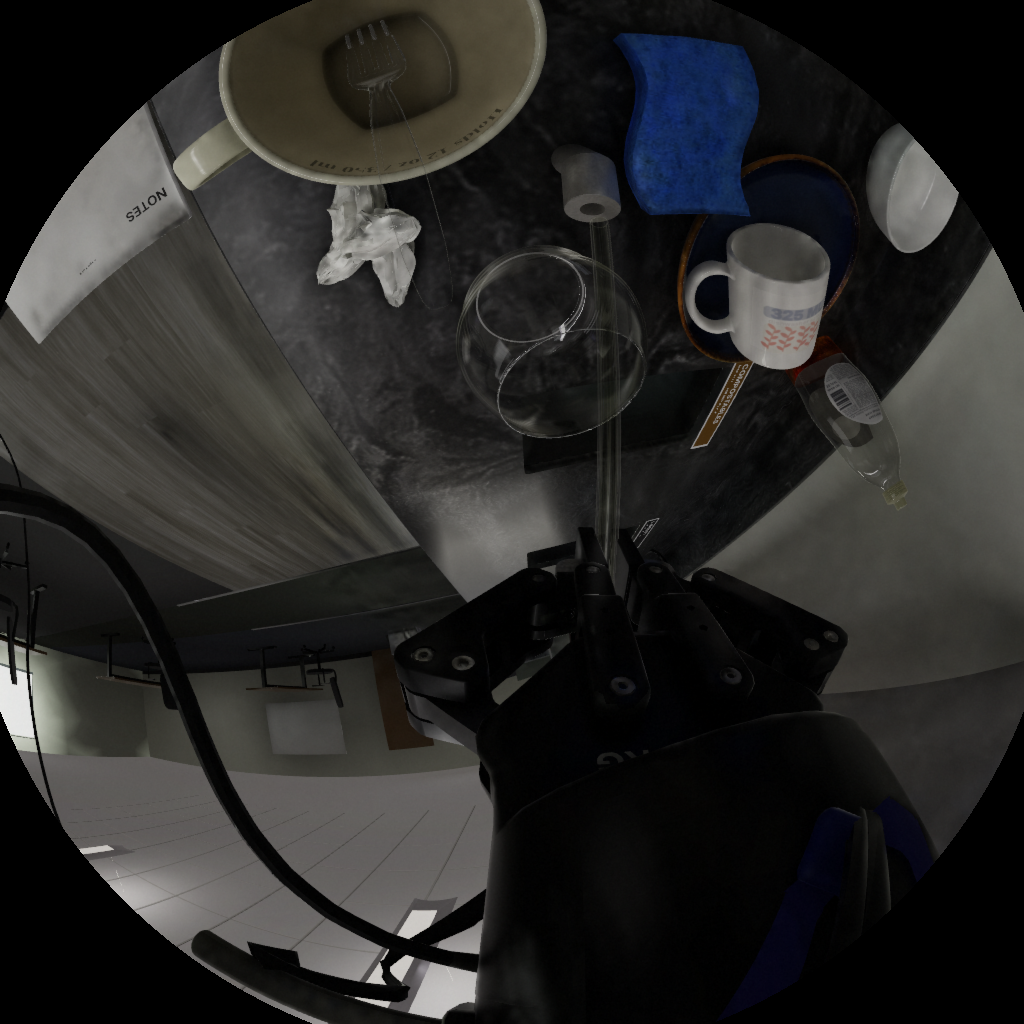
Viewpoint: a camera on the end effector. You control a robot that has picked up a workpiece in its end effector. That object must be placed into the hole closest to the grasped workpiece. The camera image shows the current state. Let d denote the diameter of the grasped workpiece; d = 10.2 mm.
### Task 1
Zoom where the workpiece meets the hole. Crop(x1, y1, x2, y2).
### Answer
crop(550, 190, 650, 290)
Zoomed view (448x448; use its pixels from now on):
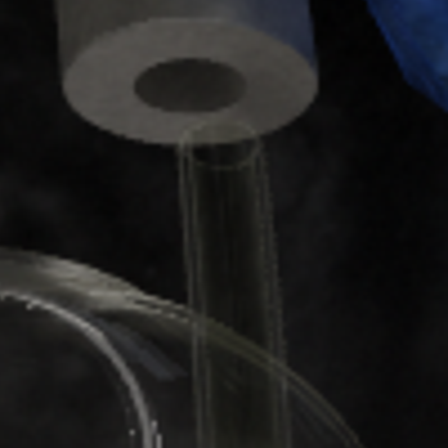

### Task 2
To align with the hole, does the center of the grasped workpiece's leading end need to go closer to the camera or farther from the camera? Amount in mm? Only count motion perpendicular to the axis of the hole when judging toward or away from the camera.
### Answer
farther, 2.3 mm

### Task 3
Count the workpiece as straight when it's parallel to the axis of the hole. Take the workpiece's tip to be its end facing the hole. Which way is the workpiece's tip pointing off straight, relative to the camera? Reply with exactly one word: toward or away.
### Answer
away

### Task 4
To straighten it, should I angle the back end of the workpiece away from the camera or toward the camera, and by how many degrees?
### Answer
Away from the camera, 12 degrees

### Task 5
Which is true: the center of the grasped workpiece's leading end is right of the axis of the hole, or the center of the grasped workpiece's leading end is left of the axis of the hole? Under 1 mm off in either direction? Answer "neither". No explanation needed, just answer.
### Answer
right

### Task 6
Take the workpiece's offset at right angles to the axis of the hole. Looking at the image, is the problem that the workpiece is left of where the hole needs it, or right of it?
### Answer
It's right of it.

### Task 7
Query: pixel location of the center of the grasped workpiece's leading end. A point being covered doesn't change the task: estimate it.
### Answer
(220, 143)

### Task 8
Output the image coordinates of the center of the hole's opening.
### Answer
(190, 87)

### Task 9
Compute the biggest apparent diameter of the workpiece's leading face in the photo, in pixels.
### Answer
87 px

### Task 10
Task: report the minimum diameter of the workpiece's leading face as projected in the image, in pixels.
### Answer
54 px

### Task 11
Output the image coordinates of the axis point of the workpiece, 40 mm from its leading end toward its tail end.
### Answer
(242, 403)

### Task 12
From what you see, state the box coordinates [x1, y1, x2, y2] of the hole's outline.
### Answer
[133, 58, 247, 114]

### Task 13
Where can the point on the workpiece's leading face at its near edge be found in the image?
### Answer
(217, 115)

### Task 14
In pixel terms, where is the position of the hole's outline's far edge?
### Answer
(193, 114)

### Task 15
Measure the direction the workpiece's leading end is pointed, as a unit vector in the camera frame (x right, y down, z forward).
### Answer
[0.03, -1.00, -0.02]

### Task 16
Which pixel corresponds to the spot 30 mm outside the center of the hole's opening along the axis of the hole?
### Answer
(207, 292)

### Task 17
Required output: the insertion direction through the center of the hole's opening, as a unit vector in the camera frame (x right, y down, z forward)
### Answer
[-0.01, -0.97, -0.22]

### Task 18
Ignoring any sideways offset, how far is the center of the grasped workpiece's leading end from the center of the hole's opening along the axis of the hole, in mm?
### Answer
10.1 mm

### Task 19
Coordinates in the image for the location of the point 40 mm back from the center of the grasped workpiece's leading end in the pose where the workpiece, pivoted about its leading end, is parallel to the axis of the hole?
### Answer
(242, 438)

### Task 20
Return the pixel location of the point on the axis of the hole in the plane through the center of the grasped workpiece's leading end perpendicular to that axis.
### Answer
(196, 153)
